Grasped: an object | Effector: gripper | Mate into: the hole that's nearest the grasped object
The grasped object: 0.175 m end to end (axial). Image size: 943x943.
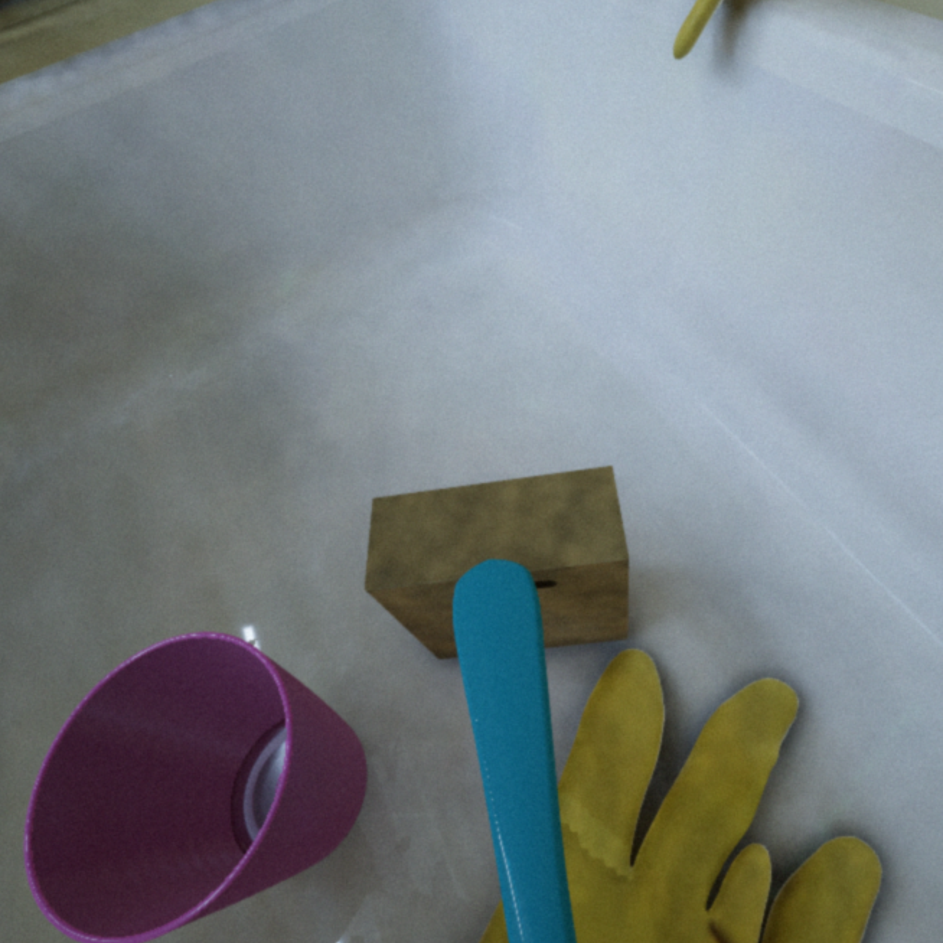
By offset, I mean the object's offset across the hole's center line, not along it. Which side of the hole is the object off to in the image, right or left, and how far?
Left, 8.3 mm
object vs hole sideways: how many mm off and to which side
8.3 mm, left
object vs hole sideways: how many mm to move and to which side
8.3 mm, right
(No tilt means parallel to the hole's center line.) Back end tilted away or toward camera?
toward
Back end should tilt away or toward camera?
away
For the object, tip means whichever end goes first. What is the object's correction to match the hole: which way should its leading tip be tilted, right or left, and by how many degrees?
Right, 5 degrees
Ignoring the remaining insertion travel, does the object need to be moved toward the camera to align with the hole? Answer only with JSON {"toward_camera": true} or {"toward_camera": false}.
{"toward_camera": false}
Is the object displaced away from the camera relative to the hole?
No
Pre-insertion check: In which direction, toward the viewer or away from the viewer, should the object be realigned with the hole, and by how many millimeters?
Away from the viewer, 22.7 mm
